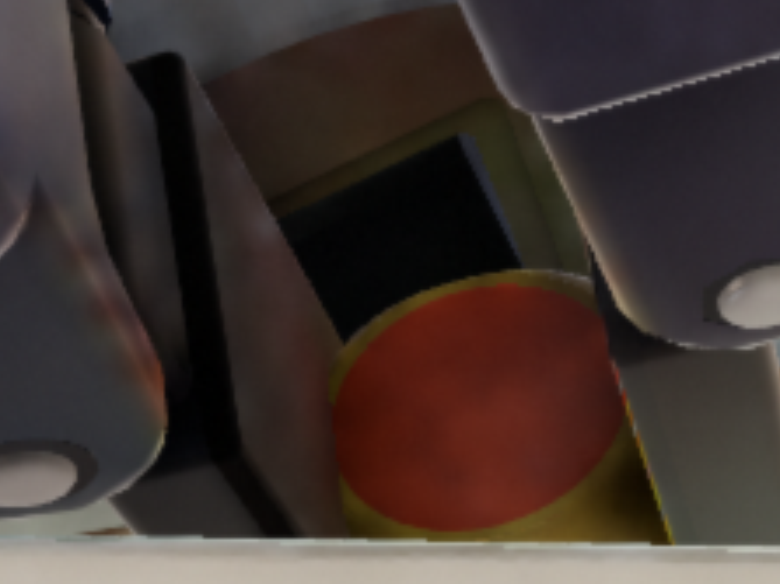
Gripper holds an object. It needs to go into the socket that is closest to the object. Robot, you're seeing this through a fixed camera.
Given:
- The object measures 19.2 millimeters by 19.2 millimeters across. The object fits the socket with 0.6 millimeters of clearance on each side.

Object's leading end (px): (497, 377)
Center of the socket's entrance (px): (349, 292)
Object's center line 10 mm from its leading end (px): (520, 512)
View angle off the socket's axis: 58°
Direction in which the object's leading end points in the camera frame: [-0.12, -0.79, 0.60]
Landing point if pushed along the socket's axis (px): (443, 265)
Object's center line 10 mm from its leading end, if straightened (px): (565, 516)
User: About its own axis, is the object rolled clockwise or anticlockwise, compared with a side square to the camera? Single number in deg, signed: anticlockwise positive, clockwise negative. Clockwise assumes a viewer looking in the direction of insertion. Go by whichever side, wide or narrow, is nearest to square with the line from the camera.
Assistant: +8
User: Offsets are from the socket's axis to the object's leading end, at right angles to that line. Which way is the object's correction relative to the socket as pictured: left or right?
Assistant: Left
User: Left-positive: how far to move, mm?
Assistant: 6 mm
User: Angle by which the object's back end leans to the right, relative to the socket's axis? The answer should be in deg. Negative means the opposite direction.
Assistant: -13
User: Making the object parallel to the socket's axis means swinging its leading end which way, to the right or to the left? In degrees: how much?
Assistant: 13° left
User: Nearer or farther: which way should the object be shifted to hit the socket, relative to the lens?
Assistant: Nearer
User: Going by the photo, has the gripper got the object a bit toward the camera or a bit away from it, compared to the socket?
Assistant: A bit away from the camera, 2 mm.
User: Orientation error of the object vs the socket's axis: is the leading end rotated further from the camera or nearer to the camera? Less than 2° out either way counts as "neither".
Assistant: Further
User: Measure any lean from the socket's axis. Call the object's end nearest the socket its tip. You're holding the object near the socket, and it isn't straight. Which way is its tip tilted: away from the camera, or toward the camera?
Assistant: away
